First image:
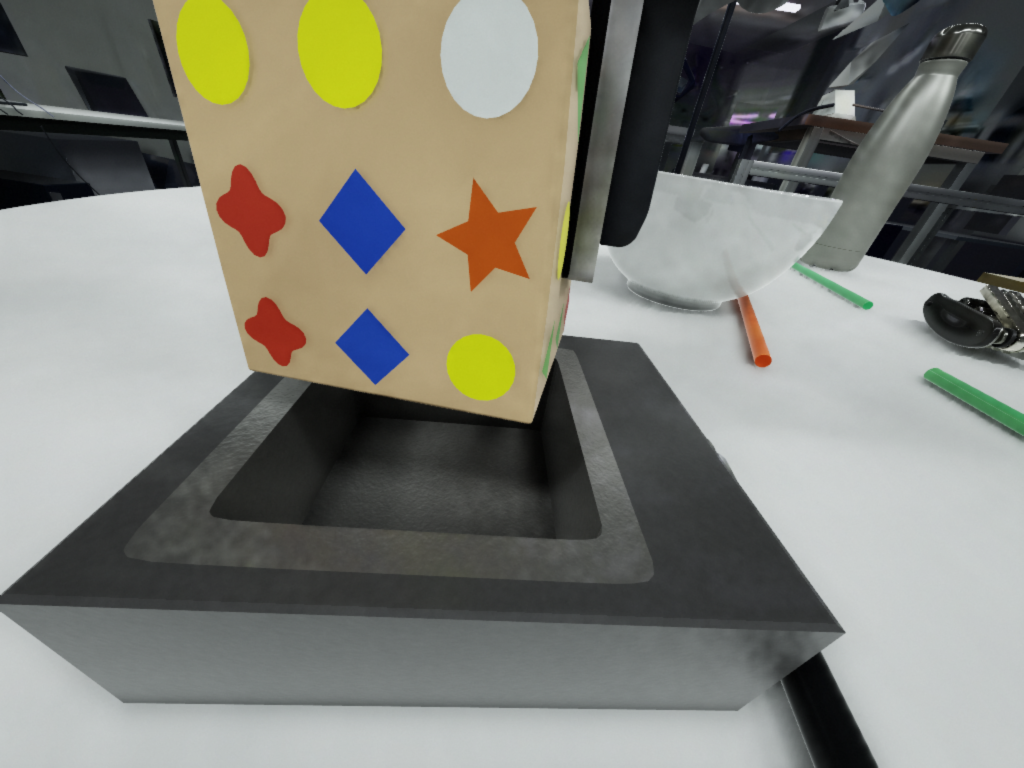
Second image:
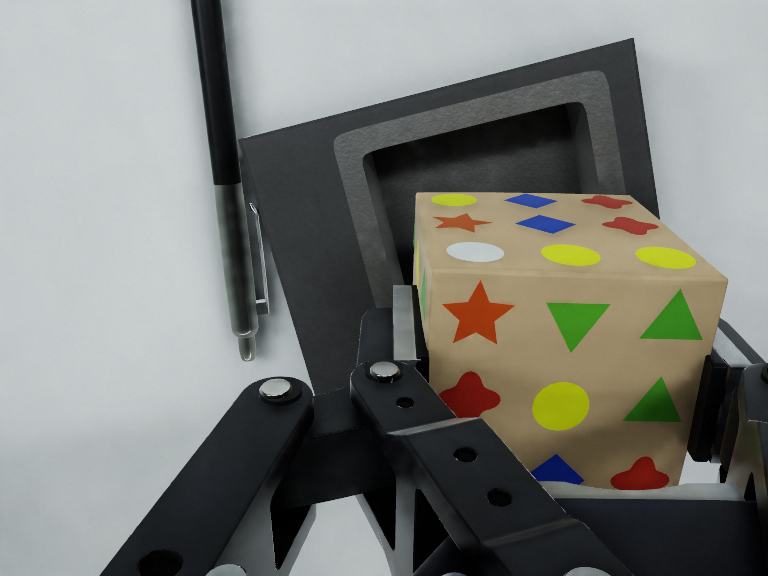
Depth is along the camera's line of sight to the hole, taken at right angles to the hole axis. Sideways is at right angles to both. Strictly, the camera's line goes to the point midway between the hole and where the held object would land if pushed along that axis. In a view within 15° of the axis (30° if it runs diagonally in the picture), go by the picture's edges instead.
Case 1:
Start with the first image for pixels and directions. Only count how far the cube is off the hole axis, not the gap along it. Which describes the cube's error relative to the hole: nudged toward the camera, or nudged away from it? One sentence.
It's nudged away from the camera.

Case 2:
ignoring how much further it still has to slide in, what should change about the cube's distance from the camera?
make it closer

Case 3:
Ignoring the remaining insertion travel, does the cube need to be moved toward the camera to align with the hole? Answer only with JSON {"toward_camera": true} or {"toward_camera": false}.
{"toward_camera": true}

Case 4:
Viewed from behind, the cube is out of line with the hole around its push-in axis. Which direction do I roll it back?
Counterclockwise

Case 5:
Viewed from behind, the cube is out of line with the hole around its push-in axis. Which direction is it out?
Clockwise

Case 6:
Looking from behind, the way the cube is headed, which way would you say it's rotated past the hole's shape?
Clockwise.

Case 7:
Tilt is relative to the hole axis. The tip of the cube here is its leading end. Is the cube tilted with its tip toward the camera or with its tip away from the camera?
It's tilted 8° with its tip toward the camera.

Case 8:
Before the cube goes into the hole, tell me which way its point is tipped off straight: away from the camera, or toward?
Toward
